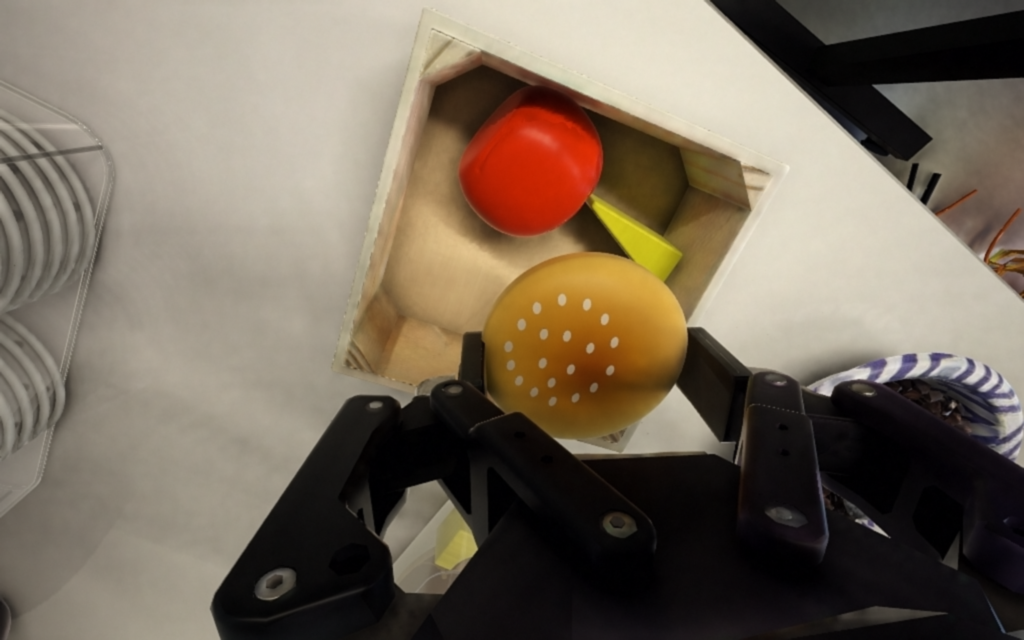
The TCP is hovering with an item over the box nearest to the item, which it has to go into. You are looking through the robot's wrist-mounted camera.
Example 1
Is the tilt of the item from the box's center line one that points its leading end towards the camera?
Yes
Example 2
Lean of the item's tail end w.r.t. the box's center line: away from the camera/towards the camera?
Away
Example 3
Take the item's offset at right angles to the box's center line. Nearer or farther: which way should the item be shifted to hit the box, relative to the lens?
Nearer
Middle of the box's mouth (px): [542, 276]
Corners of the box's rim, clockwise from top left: [430, 27], [774, 175], [617, 444], [341, 365]
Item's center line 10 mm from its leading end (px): [585, 360]
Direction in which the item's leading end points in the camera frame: [-0.05, -0.45, 0.89]
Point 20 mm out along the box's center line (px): [548, 297]
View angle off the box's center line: 21°
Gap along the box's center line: 24.1 mm
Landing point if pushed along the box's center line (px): [569, 315]
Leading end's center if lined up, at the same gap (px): [549, 302]
